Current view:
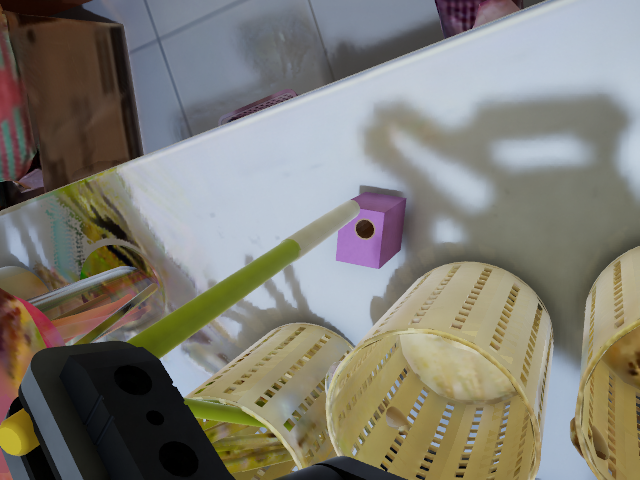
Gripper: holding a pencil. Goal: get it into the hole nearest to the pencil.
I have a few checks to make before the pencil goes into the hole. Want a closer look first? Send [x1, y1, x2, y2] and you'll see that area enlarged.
[300, 100, 450, 250]
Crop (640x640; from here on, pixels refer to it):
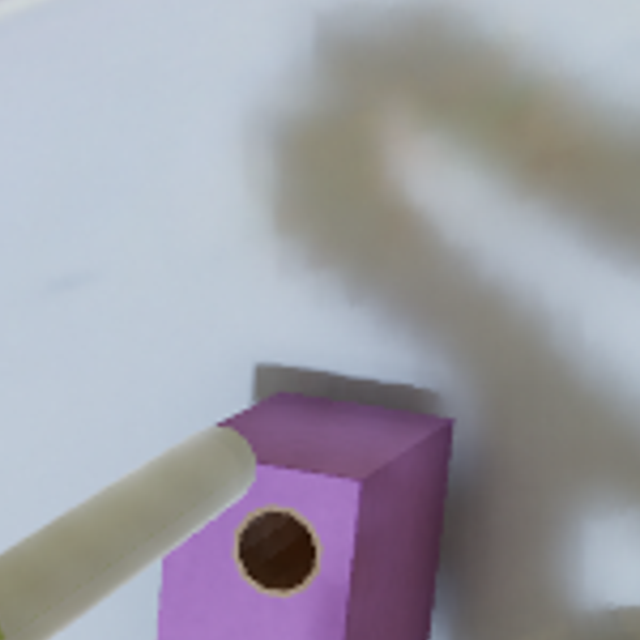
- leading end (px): (223, 460)
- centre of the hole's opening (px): (277, 551)
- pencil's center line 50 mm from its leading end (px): (20, 598)
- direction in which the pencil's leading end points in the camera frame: [0.36, -0.26, 0.90]
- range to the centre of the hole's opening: 31.7 cm
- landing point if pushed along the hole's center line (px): (371, 378)

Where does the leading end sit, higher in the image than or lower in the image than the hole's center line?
higher

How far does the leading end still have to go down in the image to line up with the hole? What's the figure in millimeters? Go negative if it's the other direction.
20.1

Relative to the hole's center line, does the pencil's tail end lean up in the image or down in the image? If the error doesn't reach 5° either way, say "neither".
neither
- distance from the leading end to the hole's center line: 22.6 mm
